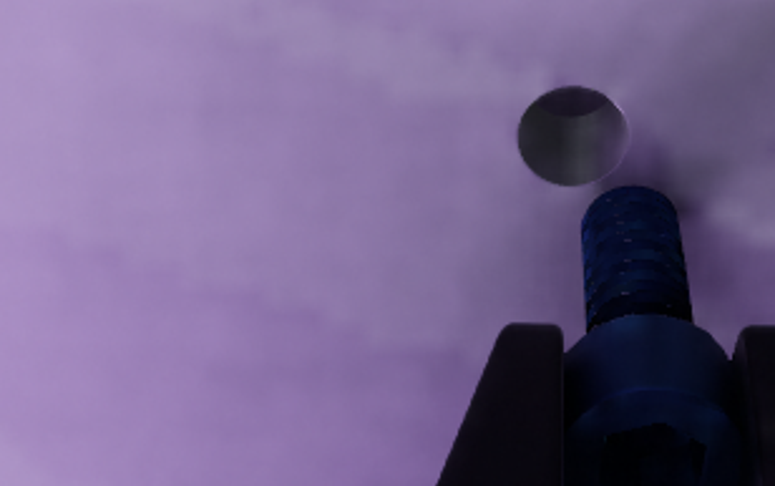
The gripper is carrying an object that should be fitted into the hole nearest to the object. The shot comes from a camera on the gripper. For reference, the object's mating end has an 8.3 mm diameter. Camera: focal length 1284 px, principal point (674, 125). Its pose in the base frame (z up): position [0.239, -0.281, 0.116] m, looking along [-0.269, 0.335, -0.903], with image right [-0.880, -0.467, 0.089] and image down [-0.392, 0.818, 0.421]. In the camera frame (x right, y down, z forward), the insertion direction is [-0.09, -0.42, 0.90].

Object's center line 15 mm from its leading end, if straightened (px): (641, 322)

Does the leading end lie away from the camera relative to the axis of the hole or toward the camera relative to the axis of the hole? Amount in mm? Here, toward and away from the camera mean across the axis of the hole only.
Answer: Away, 8 mm

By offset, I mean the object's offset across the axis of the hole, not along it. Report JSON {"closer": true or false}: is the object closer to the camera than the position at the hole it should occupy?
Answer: {"closer": false}

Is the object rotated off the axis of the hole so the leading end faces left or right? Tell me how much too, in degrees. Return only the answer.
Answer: Right, 1.0°
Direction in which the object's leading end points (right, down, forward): [-0.08, -0.49, 0.87]

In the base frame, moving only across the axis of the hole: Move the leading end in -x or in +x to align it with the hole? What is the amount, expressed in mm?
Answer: +x, 7 mm

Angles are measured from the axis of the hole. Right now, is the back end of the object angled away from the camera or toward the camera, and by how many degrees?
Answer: Away from the camera, 4.3 degrees

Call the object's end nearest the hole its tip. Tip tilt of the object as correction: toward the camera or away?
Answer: As correction, the tip should be tilted 4.3° away from the camera.
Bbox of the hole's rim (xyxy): [518, 87, 627, 186]
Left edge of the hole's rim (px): (518, 142)
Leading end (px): (629, 222)

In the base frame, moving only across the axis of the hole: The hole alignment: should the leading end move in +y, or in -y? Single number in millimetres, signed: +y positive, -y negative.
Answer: -4
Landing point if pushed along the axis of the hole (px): (628, 213)
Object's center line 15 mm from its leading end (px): (638, 334)

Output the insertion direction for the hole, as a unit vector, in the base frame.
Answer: [0.00, 0.00, -1.00]

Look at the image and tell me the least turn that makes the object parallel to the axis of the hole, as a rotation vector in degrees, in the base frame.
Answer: [4, 1, 0]

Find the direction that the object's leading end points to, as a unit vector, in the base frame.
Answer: [0.02, -0.07, -1.00]
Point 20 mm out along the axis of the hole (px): (578, 262)
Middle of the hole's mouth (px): (573, 138)
